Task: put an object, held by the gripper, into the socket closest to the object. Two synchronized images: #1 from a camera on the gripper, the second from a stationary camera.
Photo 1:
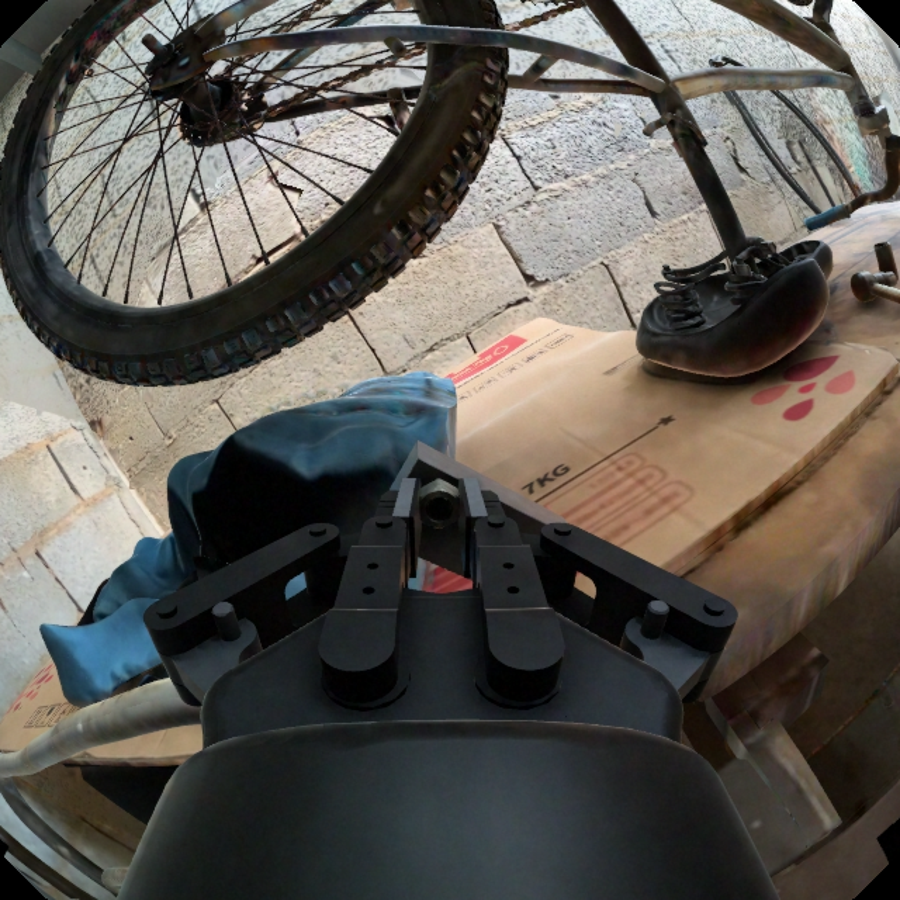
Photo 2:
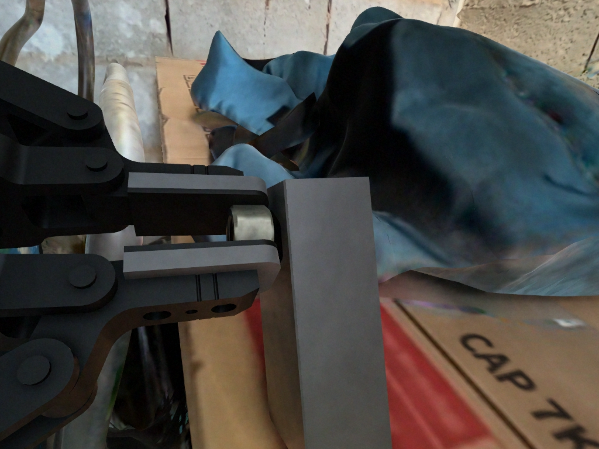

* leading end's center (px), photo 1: (438, 498)
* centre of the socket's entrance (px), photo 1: (437, 508)
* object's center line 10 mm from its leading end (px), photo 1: (439, 508)
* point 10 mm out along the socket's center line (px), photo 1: (439, 518)
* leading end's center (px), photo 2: (267, 233)
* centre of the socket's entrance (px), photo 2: (273, 240)
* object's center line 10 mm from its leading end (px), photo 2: (233, 233)
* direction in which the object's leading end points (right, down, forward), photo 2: [0.94, -0.02, 0.34]
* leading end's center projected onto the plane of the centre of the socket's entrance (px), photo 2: (277, 232)
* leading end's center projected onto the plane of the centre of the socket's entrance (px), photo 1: (438, 495)
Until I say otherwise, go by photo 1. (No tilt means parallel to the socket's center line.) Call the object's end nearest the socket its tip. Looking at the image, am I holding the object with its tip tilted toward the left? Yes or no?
No
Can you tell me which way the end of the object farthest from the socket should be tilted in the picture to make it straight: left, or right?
Right
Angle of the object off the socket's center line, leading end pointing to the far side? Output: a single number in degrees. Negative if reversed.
+1
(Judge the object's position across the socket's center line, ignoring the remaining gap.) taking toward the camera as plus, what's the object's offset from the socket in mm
+5.5 mm
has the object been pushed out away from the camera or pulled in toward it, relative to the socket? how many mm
pulled in toward the camera, 5.5 mm
